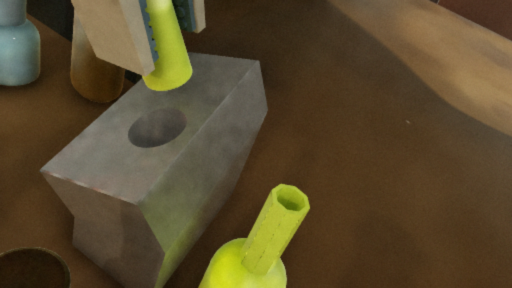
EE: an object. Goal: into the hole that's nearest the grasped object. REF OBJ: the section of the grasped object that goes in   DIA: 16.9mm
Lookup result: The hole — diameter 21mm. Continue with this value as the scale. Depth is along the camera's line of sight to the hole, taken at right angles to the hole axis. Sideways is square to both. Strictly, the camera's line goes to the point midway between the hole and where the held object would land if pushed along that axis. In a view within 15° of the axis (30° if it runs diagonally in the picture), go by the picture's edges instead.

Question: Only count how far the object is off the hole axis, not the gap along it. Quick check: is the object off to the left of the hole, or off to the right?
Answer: It's off to the right.
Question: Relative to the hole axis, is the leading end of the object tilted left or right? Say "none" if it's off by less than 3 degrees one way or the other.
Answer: none
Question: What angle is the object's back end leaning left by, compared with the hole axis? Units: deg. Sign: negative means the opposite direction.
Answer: 0
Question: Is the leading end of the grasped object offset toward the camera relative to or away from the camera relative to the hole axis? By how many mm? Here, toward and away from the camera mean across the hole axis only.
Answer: Away, 8.0 mm
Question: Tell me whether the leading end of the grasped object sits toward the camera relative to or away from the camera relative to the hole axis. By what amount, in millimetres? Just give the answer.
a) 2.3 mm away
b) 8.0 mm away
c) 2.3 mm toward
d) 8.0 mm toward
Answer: b
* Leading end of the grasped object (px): (169, 77)
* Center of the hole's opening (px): (157, 126)
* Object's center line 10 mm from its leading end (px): (160, 52)
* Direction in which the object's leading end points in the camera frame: [0.16, 0.72, 0.67]
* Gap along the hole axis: 12.0 mm
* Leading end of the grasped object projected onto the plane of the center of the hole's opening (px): (179, 105)
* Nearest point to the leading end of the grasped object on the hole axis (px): (145, 99)
